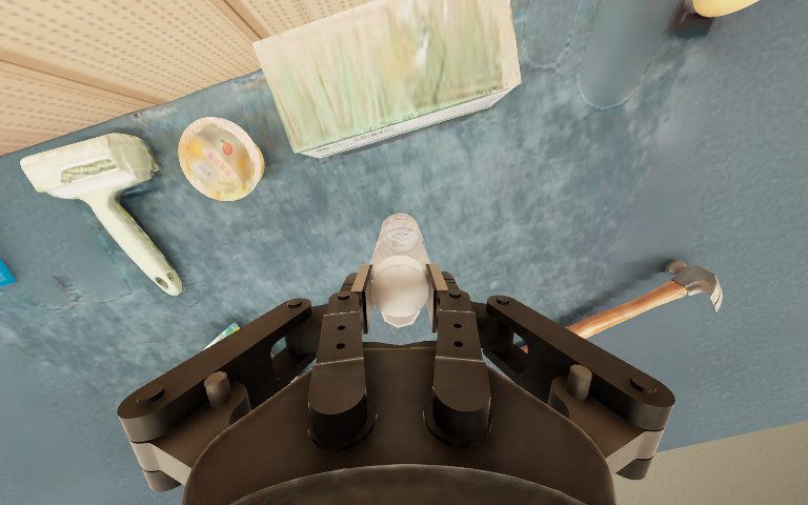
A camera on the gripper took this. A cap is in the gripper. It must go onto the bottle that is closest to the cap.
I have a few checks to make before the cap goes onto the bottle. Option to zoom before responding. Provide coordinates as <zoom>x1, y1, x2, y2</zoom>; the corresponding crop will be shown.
<zoom>320, 190, 520, 390</zoom>
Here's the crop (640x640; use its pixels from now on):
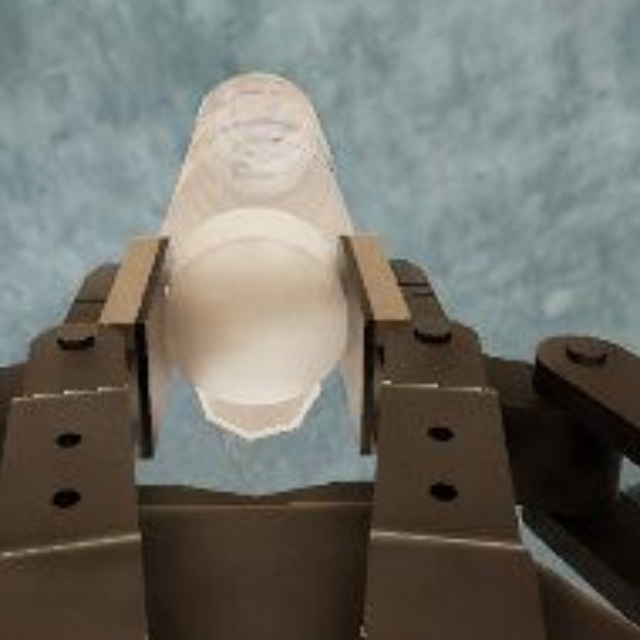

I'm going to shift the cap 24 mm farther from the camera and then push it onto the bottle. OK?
No. Swing the cap's rear end 3.3° closer to the camera, pivoting on its leading end. Then make that move, and push it straight on.
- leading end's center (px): (255, 289)
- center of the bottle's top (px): (257, 382)
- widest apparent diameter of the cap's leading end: 173 px
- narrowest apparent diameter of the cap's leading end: 157 px
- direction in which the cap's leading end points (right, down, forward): [-0.01, -0.33, 0.94]
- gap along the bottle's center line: 11 mm
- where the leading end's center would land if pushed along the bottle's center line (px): (255, 267)
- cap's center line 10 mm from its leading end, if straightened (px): (255, 312)
